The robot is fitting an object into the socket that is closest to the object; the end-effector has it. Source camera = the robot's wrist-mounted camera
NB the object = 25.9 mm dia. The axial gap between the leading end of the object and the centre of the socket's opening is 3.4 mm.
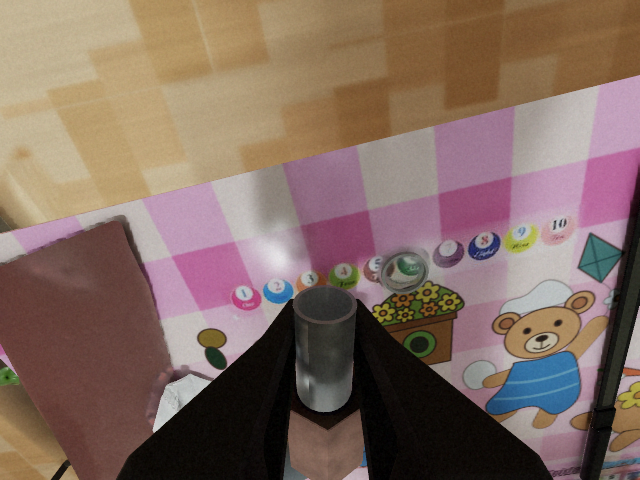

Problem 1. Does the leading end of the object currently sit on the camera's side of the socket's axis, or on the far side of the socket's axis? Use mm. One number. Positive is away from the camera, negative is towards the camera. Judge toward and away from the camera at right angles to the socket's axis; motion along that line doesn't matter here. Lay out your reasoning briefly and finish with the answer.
Leading end at [324, 384], socket at [325, 384]
Gap along the axis ≈ 3.4 mm
Pushed straight in, it lands at [324, 389]
Its miss has a component of 5.8 px towards the camera
Scale that way ≈ 1.89 px/mm
Offset = 5.8 / 1.89 = 3.1 mm
=> -3.1

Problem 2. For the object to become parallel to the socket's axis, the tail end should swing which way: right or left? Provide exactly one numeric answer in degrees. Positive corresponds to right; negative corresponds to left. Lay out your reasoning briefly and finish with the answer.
Leading end at [324, 384]
30 mm back along its center line: [324, 335]
If it were straight, that would be at [323, 336]
The difference has a component of 1.0 px right
At about 2.33 px/mm, that's 1.0 / 2.33 = 0.4 mm
Its tail end leans asin(0.4 / 30) = 1° that way, so its leading end points left
=> -1

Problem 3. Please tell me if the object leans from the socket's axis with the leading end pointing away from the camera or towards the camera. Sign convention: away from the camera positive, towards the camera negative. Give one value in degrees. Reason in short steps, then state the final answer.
If it were straight, the object would be seen about 38° from end-on
It's seen about 38° from end-on
Its tail end leans 38 - 38 = 0°
=> 0

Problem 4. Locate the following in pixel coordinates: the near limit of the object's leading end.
[324, 412]

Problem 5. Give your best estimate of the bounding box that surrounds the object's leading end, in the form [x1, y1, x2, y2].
[296, 362, 351, 412]

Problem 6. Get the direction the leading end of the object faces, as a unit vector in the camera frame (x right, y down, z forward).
[0.00, 0.92, 0.38]
